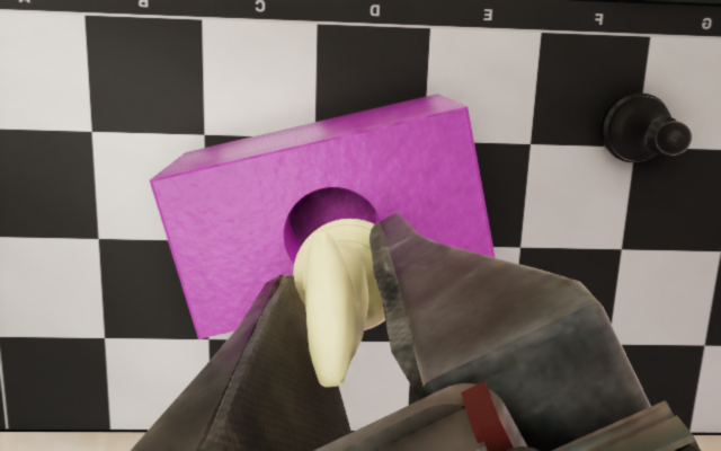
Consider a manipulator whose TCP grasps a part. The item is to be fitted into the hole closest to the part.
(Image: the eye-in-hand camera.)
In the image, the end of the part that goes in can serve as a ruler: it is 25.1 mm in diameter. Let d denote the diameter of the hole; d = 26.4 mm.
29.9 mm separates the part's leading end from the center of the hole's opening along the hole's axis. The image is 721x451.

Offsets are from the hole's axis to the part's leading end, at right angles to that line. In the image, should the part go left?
Yes
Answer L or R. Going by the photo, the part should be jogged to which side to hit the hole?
L
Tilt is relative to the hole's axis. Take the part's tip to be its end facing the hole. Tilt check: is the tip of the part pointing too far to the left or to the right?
right
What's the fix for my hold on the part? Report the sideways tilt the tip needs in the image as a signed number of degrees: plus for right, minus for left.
-7.7°
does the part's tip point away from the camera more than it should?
yes
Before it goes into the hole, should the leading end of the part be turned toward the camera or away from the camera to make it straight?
toward
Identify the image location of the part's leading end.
(350, 273)
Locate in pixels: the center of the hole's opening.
(333, 235)
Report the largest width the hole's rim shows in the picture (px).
99
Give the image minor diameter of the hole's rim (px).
95
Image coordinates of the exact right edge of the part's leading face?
(406, 270)
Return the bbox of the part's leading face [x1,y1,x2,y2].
[296, 218, 406, 328]
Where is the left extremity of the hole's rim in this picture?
(283, 239)
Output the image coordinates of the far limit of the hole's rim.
(337, 282)
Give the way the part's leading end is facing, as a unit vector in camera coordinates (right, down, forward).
[0.10, -0.12, 0.99]
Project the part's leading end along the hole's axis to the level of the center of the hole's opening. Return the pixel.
(346, 237)
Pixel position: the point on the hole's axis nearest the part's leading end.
(334, 271)
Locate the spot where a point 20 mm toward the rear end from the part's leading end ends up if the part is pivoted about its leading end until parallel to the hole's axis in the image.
(354, 306)
